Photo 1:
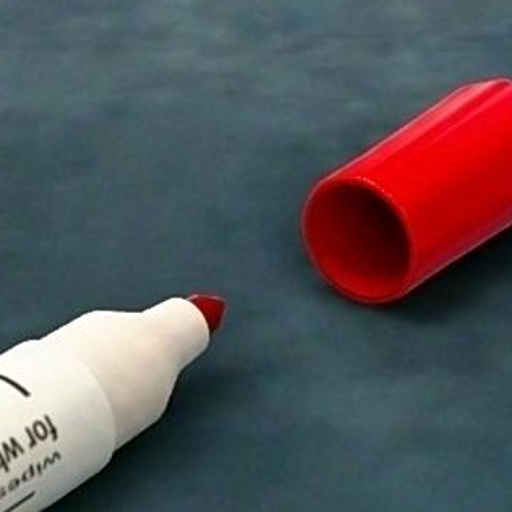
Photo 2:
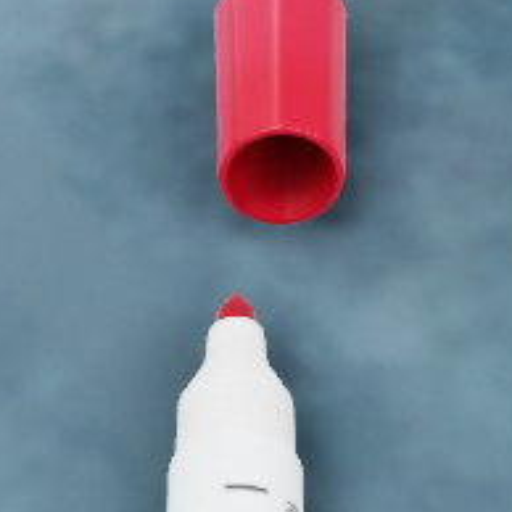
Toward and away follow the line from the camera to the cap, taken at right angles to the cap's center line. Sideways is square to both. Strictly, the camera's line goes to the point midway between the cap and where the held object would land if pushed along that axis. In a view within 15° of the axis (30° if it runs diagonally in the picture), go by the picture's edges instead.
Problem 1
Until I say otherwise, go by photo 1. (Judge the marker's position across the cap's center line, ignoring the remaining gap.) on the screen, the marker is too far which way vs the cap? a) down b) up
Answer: b
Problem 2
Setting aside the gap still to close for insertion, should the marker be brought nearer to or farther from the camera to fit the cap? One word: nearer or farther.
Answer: nearer
